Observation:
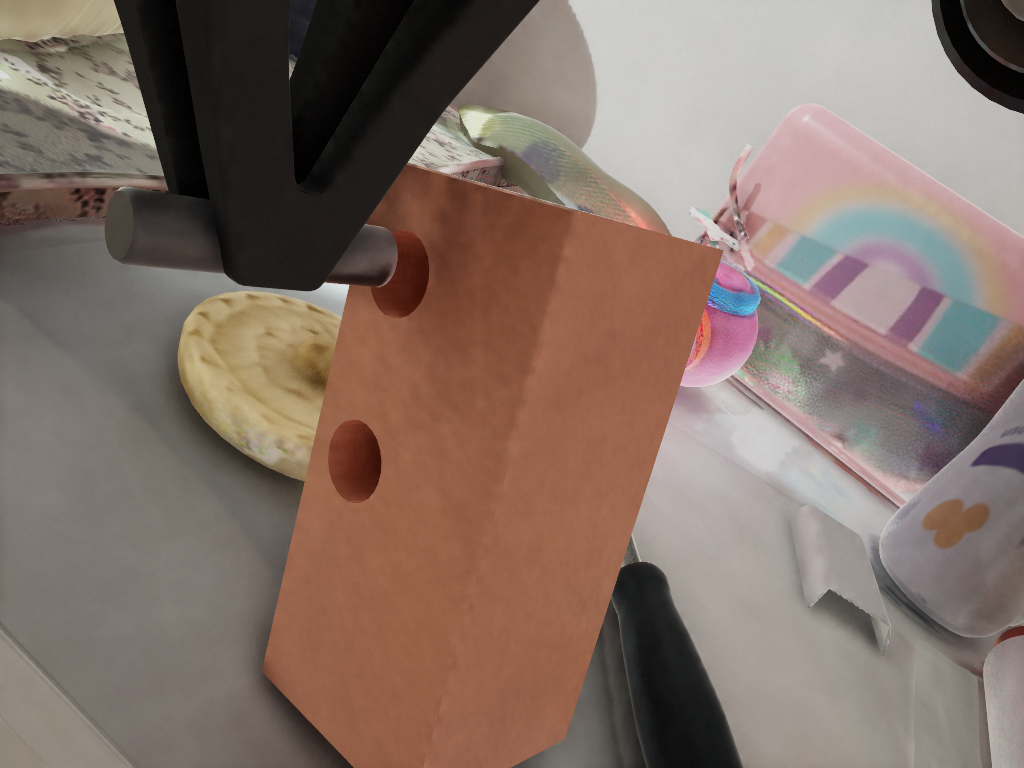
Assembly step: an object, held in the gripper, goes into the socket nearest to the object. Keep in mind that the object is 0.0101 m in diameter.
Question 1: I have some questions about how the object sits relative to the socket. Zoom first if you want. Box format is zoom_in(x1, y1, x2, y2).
zoom_in(310, 120, 540, 350)
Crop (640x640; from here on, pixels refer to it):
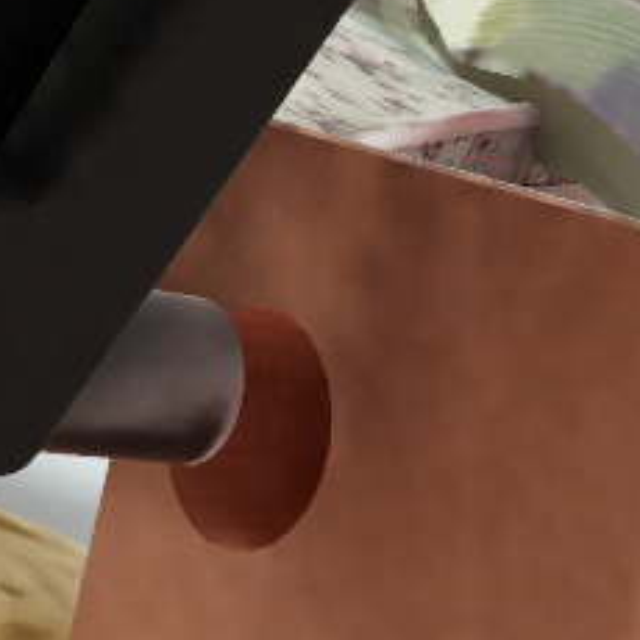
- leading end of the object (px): [209, 383]
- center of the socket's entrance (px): [246, 429]
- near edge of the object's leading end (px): [262, 391]
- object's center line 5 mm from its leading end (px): [143, 375]
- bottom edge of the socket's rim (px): [230, 551]
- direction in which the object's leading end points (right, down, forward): [0.67, -0.02, 0.74]
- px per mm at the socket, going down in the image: 16.1
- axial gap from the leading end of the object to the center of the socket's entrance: 3.5 mm
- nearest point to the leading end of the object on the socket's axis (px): [203, 423]
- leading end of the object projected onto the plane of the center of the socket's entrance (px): [252, 390]
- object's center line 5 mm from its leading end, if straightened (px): [144, 373]
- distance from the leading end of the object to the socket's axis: 2.4 mm
